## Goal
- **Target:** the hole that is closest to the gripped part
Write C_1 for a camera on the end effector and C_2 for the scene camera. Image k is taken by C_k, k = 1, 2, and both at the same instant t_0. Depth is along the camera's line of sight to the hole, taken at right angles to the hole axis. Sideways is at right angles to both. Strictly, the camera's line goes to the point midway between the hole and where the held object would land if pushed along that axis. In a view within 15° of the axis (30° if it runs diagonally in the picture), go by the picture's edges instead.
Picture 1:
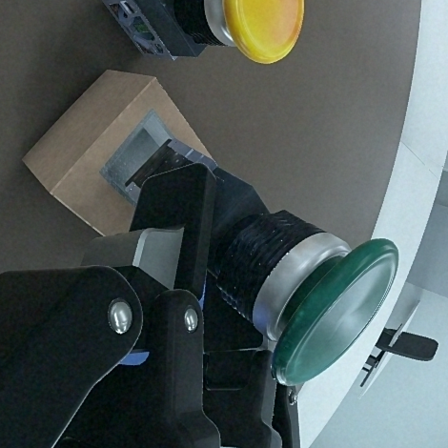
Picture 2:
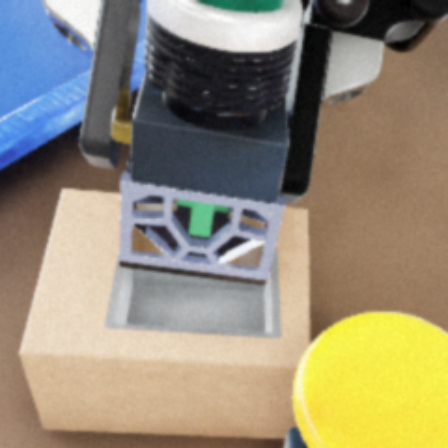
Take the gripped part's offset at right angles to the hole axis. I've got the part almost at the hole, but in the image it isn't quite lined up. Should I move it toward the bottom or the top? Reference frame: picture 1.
top
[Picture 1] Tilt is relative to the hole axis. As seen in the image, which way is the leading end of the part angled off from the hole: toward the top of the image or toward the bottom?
top
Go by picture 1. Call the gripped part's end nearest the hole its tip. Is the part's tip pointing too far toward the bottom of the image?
No
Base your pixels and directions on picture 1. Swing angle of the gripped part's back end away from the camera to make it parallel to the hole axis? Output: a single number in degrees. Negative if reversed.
+6
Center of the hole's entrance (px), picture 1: [156, 174]
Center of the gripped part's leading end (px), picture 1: [172, 190]
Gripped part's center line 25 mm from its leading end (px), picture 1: [211, 222]
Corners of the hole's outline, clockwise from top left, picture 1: [152, 114], [200, 176], [160, 226], [102, 171]
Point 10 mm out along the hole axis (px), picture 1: [172, 182]
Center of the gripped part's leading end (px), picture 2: [197, 248]
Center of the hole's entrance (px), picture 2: [198, 285]
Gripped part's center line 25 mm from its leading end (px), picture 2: [208, 165]
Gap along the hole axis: 12 mm
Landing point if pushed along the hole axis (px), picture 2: [196, 278]
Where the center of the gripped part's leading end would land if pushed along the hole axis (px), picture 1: [153, 180]
